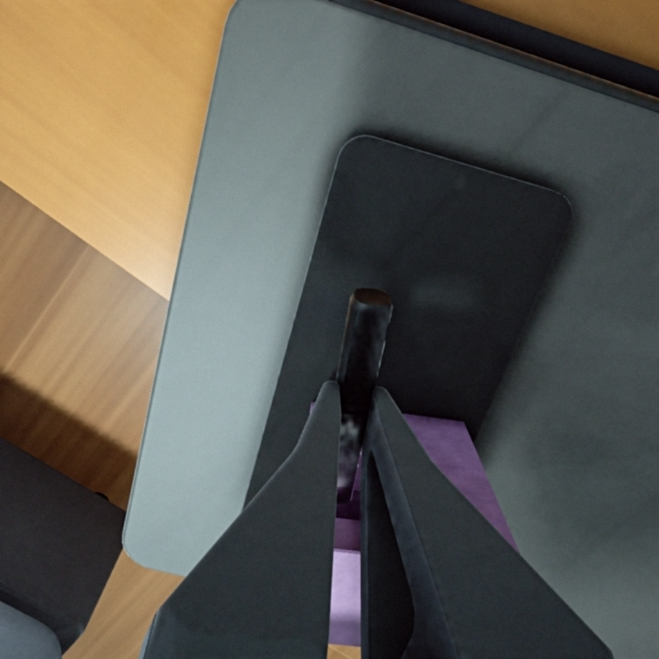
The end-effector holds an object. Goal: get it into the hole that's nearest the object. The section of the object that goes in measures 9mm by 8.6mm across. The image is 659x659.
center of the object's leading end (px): (334, 493)
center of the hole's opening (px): (346, 503)
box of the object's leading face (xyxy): [318, 480, 350, 506]
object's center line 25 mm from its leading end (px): (348, 423)
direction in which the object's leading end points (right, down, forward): [-0.13, 0.85, 0.51]
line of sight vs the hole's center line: 51°
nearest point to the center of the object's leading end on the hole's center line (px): (346, 499)
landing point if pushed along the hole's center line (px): (333, 497)

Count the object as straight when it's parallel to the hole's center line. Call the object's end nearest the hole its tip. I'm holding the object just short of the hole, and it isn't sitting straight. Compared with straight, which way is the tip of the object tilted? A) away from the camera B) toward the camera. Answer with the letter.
A

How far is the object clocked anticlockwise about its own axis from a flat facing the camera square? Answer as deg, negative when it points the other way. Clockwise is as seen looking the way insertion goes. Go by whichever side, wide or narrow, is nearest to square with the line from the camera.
14

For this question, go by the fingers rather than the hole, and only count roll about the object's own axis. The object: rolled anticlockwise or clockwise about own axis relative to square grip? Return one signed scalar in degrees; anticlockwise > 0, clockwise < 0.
6

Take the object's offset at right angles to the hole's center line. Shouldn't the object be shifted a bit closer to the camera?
Yes

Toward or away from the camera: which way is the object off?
Away from the camera

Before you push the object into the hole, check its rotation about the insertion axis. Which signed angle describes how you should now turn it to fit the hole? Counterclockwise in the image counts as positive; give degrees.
-6°
